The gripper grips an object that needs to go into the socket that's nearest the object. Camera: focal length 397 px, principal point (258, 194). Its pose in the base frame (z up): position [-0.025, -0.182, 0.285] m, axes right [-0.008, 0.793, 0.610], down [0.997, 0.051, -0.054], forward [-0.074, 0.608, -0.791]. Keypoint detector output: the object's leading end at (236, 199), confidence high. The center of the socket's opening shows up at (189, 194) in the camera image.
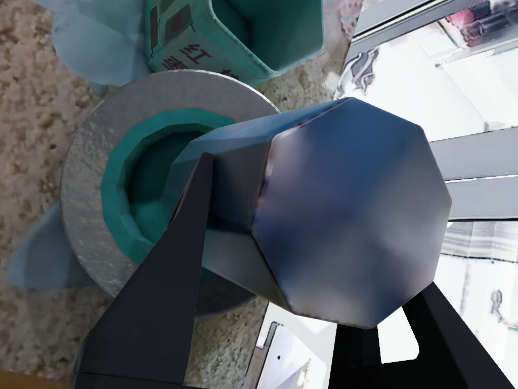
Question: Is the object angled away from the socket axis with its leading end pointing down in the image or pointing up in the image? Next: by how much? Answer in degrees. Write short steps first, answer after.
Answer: Leading end at (236, 199)
50 mm back along its center line: (270, 204)
If it were straight, that would be at (242, 201)
The difference has a component of 2.4 px down in the image
At about 2.41 px/mm, that's 2.4 / 2.41 = 1.0 mm
Its tail end leans asin(1.0 / 50) = 1° that way, so its leading end points up in the image
Answer: 1 degree up
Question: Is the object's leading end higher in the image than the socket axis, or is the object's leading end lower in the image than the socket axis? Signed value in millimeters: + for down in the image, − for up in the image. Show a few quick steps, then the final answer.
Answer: Leading end at (236, 199), socket at (189, 194)
Gap along the axis ≈ 11.4 mm
Pushed straight in, it lands at (235, 199)
Its miss has a component of 5.3 px down in the image
Scale that way ≈ 1.78 px/mm
Offset = 5.3 / 1.78 = 3.0 mm
Answer: 3.0
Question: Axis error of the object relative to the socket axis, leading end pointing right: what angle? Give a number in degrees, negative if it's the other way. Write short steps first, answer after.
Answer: Leading end at (236, 199)
50 mm back along its center line: (270, 204)
If it were straight, that would be at (242, 201)
The difference has a component of 28.4 px right
At about 2.39 px/mm, that's 28.4 / 2.39 = 11.9 mm
Its tail end leans asin(11.9 / 50) = 14° that way, so its leading end points left
Answer: -14
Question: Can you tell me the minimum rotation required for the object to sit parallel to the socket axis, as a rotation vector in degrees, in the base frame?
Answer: [14, 0, -1]
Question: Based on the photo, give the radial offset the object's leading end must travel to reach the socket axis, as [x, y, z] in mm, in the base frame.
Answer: [-2.6, -22.1, -13.4]
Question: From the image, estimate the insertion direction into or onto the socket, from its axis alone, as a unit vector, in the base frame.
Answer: [-0.07, 0.52, -0.85]
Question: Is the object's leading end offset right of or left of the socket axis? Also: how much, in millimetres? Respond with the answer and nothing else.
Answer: 25.8 mm right
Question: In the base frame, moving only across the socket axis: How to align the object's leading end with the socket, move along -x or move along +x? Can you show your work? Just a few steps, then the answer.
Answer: Move right ≈ -25.8 mm, along [-0.02, 0.85, 0.53]
Move down in the image ≈ -3.0 mm, along [1.00, 0.05, -0.06]
x: -25.8 × -0.02 + -3.0 × 1.0 = -2.5 mm
Answer: -x
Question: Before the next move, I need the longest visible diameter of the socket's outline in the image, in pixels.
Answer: 145
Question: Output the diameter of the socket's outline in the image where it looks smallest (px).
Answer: 141
